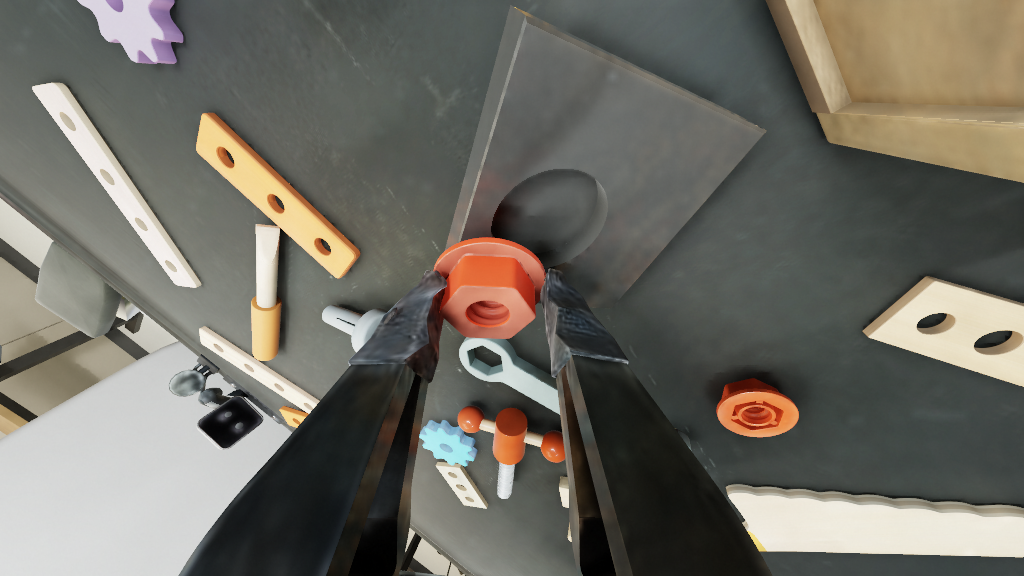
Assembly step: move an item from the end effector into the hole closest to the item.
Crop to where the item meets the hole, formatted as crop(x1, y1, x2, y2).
crop(180, 0, 650, 470)
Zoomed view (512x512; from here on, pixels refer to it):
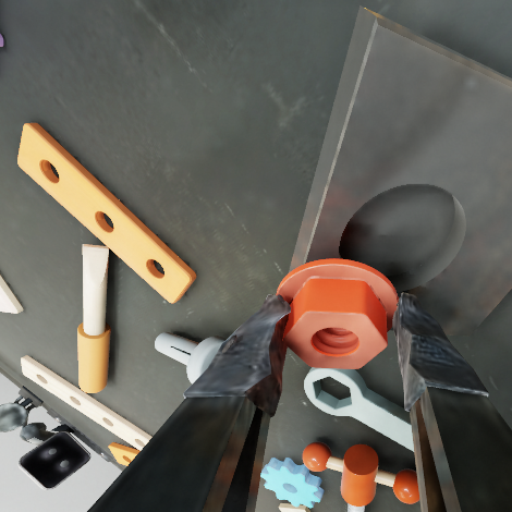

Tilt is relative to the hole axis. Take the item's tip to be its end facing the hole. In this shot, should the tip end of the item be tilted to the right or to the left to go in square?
It should be tilted to the left.

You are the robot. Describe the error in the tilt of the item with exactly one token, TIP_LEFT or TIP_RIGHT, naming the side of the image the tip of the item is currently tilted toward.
TIP_RIGHT

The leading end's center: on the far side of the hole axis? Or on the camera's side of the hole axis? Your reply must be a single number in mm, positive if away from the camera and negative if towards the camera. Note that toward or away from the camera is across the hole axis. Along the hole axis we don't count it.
4.1

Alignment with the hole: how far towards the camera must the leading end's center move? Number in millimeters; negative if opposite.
4.1

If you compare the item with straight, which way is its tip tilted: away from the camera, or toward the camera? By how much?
Away from the camera, 3 degrees

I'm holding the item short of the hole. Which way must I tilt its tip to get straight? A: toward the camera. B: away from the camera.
A

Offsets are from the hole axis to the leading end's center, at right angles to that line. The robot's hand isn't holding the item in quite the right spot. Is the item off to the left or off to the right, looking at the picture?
It's off to the left.

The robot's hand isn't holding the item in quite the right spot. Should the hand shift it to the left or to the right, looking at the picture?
It should shift it to the right.

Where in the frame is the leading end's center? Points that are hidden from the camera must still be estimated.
[337, 304]

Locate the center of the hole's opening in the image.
[403, 245]

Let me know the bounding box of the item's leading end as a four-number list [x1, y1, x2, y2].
[276, 257, 398, 341]

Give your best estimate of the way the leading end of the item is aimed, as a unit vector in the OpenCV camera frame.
[0.00, -0.75, 0.66]

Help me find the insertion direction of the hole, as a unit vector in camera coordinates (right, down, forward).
[-0.21, -0.73, 0.65]

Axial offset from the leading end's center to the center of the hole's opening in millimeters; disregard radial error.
9.7 mm

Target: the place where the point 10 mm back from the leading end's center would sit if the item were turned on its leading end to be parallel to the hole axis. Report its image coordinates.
[344, 331]

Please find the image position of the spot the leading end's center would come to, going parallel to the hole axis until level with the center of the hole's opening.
[332, 281]
